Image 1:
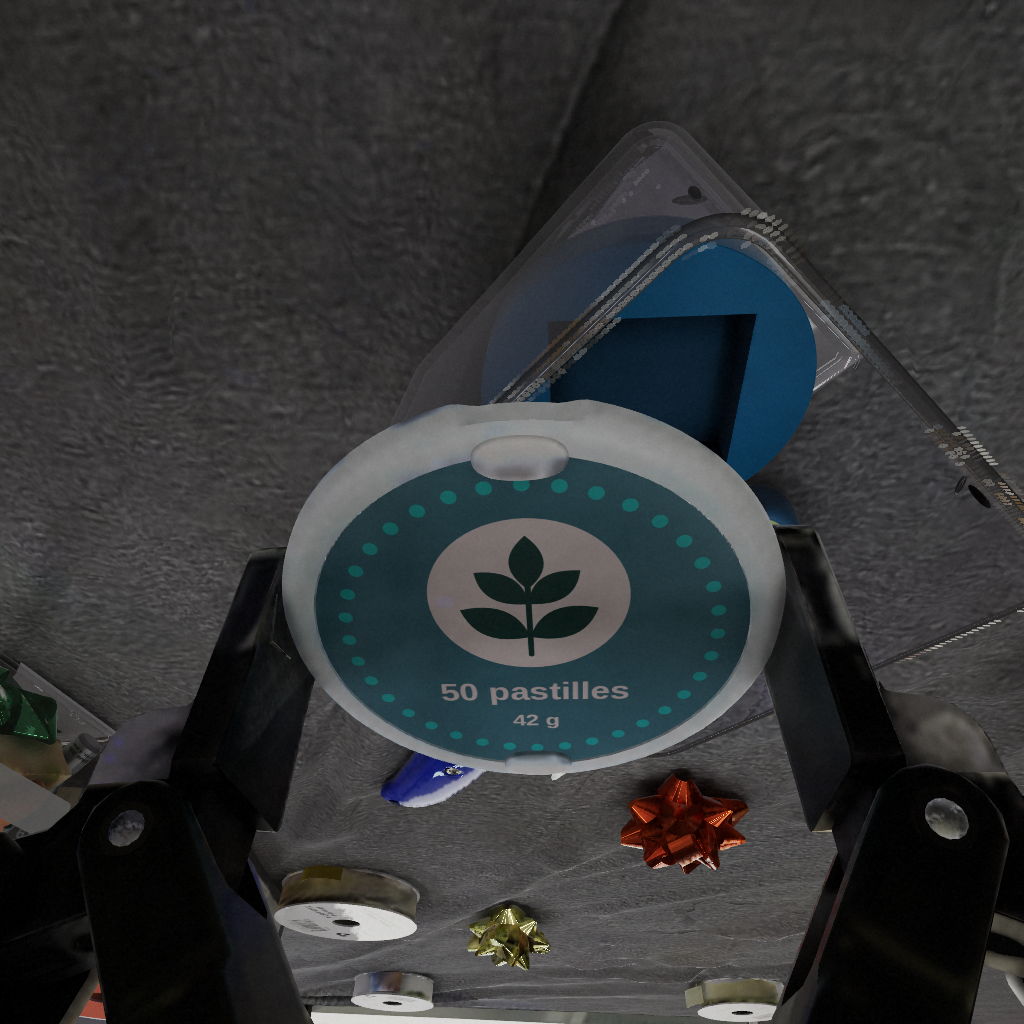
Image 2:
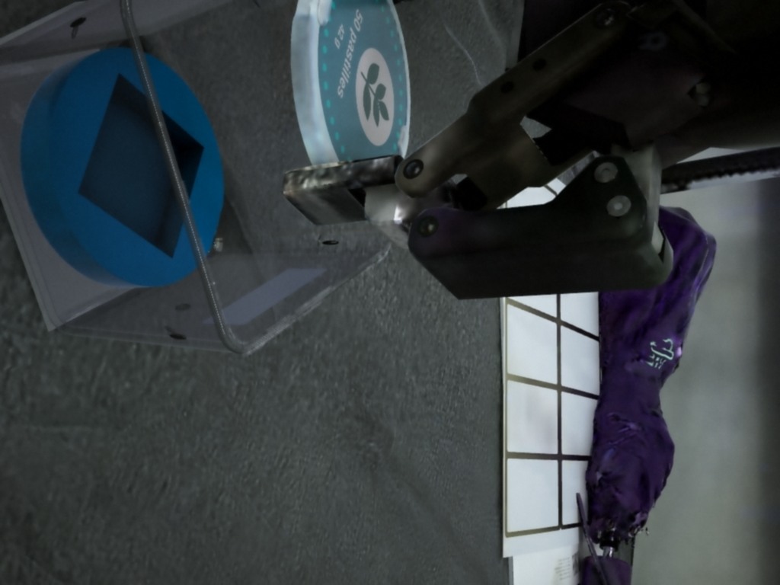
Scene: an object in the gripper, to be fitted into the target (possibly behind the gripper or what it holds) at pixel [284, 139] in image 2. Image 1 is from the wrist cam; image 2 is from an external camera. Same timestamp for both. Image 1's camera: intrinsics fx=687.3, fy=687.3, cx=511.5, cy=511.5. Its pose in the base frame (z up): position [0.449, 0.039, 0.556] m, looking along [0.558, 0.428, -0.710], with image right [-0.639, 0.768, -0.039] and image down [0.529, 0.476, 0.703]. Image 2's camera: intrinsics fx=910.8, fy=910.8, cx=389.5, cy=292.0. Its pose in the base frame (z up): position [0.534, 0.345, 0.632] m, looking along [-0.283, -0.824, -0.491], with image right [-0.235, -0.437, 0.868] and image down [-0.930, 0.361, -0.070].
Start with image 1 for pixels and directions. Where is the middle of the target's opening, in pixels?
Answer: (674, 591)

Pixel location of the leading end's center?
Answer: (530, 612)

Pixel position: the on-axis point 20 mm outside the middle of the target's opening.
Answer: (691, 689)

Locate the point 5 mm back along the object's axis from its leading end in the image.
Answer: (530, 635)

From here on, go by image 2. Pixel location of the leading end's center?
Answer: (351, 82)

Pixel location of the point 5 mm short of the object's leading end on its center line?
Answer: (365, 81)

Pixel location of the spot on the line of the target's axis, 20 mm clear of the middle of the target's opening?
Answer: (341, 128)

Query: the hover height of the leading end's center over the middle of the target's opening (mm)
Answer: 12

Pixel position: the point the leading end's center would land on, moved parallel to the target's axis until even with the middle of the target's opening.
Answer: (318, 89)

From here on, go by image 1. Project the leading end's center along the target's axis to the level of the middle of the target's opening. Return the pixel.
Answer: (532, 556)

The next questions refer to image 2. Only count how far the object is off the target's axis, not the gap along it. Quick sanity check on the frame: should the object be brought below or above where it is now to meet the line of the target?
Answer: Below

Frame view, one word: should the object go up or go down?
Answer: down

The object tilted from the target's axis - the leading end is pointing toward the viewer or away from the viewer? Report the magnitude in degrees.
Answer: 5° toward

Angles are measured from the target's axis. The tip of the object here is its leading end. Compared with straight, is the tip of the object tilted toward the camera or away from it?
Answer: The tip is tilted 5° toward the camera.

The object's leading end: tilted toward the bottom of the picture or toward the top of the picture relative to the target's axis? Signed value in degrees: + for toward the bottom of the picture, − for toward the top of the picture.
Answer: -6

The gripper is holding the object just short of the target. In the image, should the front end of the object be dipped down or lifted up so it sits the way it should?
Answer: down

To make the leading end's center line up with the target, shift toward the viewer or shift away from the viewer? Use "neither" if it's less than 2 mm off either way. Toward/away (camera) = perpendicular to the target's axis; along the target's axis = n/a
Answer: toward

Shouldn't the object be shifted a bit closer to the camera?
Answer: Yes

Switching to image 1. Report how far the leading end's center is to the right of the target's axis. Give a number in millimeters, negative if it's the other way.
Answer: -25

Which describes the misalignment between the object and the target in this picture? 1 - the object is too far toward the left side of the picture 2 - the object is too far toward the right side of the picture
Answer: 1
